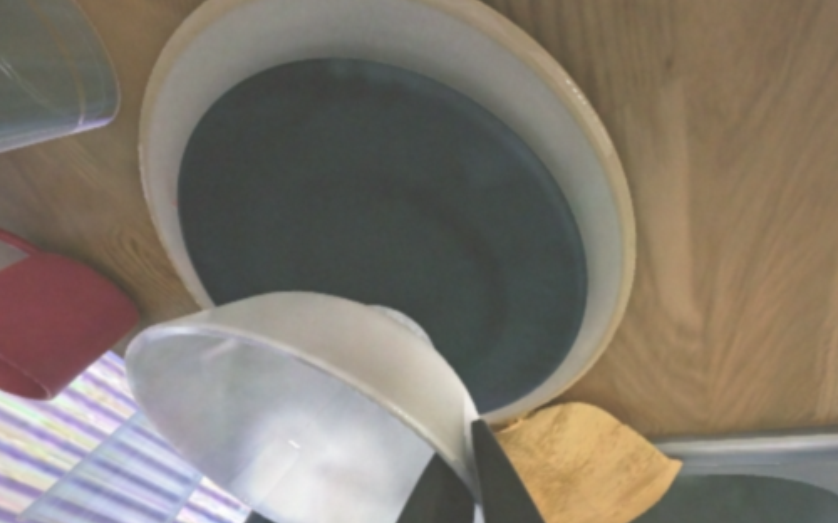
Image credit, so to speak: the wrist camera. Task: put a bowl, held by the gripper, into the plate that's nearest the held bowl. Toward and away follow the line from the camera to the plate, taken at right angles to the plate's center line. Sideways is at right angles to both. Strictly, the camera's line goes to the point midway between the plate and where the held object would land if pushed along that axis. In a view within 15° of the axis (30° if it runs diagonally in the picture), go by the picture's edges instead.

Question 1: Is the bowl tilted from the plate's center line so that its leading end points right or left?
Right
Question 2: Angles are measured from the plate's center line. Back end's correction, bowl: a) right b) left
a
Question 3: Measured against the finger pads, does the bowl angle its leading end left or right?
Right
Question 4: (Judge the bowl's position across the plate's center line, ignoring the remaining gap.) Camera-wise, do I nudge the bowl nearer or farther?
nearer
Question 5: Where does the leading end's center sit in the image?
[386, 349]
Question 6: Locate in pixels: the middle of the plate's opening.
[378, 314]
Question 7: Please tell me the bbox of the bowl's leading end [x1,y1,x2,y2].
[338, 304, 436, 387]
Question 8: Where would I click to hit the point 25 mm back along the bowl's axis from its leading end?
[367, 378]
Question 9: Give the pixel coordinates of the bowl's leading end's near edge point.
[404, 313]
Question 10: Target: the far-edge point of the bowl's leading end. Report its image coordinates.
[371, 377]
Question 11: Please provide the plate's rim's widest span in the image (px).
388
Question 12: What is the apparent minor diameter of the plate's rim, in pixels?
286
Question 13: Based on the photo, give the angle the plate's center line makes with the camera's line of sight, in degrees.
45
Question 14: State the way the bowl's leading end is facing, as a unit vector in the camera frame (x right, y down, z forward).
[0.29, -0.58, 0.76]
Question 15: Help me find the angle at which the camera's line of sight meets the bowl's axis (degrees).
48
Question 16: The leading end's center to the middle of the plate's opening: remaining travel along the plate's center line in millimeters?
6.0 mm
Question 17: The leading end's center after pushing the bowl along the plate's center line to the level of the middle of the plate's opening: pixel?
[389, 342]
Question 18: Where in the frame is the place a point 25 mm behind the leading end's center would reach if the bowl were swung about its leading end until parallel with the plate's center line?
[372, 382]
